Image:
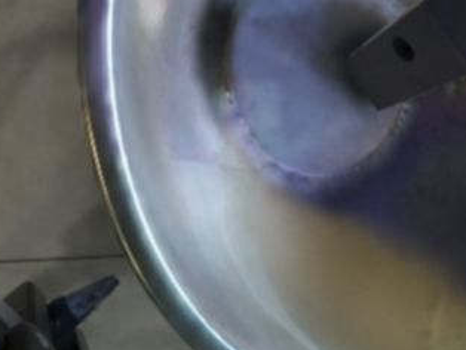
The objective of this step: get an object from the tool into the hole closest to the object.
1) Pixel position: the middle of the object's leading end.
(117, 277)

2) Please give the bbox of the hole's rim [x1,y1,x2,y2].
[392, 36, 414, 61]

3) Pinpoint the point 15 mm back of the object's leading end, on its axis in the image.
(74, 307)

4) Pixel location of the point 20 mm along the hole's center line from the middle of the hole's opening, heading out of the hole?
(363, 83)

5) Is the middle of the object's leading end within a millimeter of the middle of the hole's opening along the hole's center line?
No

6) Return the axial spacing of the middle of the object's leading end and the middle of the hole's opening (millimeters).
112.5

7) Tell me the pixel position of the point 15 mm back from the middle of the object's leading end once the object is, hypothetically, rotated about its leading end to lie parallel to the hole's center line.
(74, 309)

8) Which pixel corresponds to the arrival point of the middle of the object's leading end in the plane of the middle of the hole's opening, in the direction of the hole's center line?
(407, 43)

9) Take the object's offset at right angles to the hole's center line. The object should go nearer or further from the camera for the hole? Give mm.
Further, 4.0 mm.

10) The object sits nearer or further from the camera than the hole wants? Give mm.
Nearer, 4.0 mm.
